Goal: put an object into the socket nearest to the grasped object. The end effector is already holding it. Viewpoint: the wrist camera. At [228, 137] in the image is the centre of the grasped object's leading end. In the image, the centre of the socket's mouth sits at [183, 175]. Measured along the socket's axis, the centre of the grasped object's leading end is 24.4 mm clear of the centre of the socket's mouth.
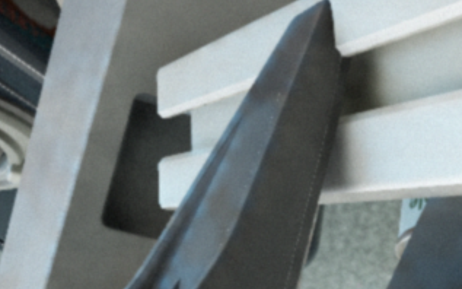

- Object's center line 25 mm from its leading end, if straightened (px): [280, 125]

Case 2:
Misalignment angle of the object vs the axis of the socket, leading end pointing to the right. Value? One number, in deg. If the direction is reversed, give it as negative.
0
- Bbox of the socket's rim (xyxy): [98, 90, 264, 258]
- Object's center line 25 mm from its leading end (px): [280, 124]

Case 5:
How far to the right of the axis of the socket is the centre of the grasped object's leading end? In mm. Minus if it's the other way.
0.5

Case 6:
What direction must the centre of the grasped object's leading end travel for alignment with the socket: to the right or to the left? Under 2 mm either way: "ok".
ok

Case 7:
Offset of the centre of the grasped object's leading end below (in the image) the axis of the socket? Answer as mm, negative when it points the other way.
-4.9
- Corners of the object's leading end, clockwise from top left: [156, 66], [293, 67], [297, 205], [159, 210]

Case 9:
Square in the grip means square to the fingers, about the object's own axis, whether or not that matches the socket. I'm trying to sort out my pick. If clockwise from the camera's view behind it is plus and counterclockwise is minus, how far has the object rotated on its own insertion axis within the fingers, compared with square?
-16°

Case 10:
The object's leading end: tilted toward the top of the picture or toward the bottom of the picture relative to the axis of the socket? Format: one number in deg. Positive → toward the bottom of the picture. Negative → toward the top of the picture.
0
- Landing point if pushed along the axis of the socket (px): [187, 145]

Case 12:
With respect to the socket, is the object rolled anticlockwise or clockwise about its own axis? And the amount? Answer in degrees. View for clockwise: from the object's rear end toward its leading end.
16 degrees anticlockwise

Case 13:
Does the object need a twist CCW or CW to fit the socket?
It needs a 16° twist CW.
